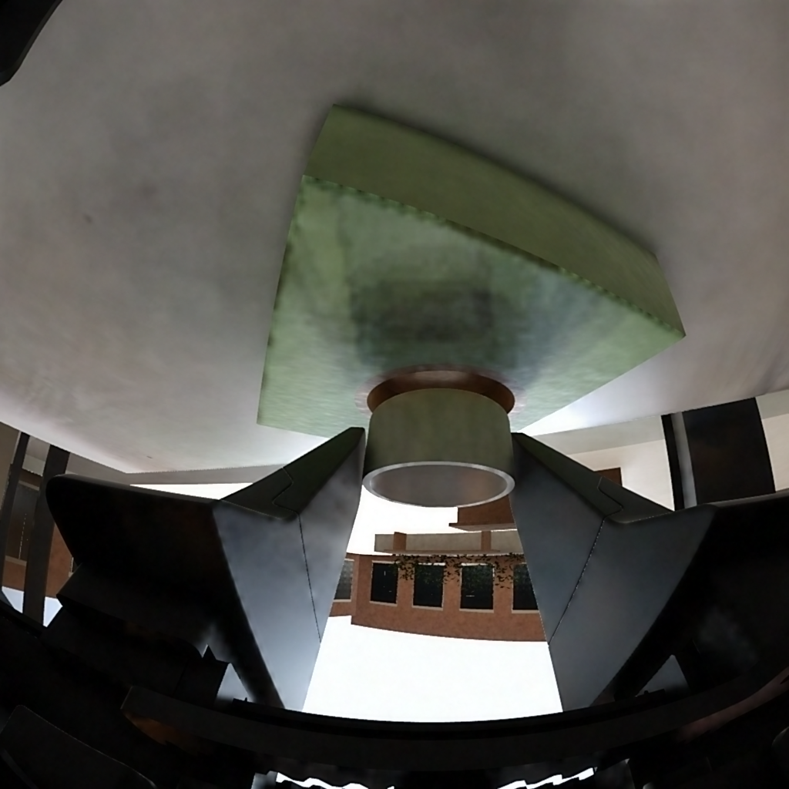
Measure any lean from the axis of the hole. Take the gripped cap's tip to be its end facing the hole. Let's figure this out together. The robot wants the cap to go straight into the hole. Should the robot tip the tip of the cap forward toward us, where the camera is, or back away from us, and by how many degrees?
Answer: Forward toward us, 5 degrees.
